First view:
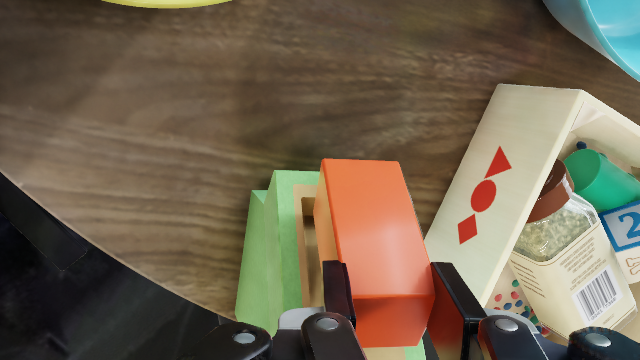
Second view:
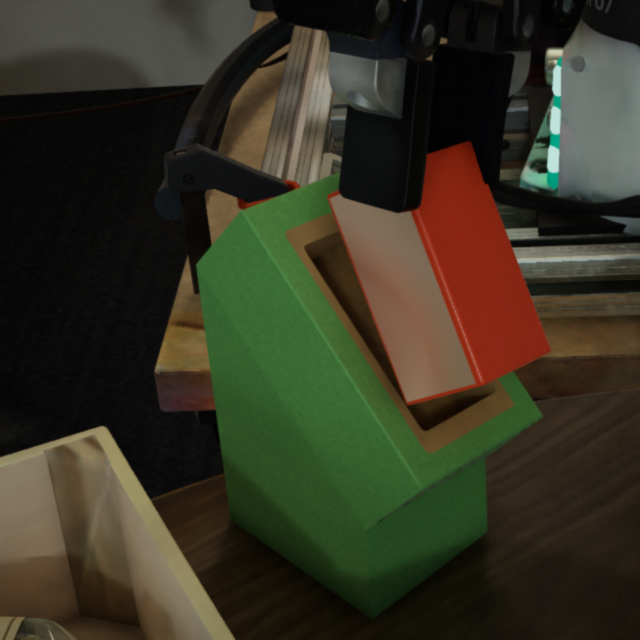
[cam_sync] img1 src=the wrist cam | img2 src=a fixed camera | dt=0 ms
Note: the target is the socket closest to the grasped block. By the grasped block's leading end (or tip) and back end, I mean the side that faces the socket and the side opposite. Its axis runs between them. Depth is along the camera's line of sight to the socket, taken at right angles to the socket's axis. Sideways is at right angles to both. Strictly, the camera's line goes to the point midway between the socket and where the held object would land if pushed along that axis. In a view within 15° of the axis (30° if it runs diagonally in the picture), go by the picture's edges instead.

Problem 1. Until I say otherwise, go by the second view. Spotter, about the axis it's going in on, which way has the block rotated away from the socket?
Clockwise

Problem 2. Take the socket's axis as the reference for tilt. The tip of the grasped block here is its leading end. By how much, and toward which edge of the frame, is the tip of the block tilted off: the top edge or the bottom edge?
16° toward the top edge

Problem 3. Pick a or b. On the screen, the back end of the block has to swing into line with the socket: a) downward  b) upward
b

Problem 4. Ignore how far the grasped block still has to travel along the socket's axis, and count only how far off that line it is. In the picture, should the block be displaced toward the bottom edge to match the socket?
Yes
